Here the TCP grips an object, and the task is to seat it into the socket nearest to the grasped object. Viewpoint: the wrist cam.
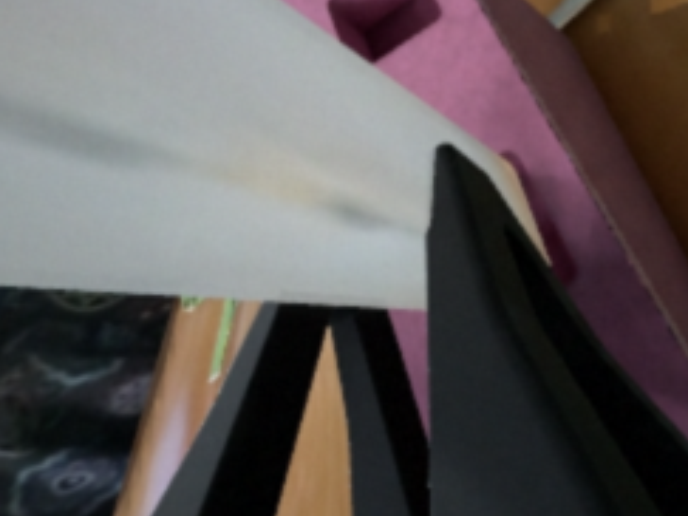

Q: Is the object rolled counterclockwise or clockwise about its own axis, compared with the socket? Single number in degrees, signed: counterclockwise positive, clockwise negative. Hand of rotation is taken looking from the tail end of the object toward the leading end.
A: -5

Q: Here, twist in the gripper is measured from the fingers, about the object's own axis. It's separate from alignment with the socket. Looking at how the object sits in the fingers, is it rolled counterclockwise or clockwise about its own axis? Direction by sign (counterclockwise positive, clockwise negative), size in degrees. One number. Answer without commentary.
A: -1

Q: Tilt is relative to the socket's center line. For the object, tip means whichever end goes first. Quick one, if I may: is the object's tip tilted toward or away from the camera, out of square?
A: Toward

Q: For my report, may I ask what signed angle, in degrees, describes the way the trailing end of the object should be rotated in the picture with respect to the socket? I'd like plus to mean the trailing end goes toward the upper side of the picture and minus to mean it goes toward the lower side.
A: -2°

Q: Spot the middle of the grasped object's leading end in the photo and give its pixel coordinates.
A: (478, 236)

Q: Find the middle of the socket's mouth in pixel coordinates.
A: (482, 238)

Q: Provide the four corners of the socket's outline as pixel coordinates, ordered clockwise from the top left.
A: (402, 208), (512, 143), (582, 276), (451, 338)

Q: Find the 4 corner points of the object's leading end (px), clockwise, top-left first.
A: (416, 204), (511, 157), (555, 275), (443, 318)

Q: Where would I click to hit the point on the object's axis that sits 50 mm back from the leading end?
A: (322, 177)

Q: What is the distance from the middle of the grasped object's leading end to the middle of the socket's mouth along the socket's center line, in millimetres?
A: 3.7 mm

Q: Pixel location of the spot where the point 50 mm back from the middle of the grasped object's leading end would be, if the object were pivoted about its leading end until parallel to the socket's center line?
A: (345, 199)

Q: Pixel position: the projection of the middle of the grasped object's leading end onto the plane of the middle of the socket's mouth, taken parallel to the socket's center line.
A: (483, 237)

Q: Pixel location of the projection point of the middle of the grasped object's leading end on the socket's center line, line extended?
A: (476, 237)
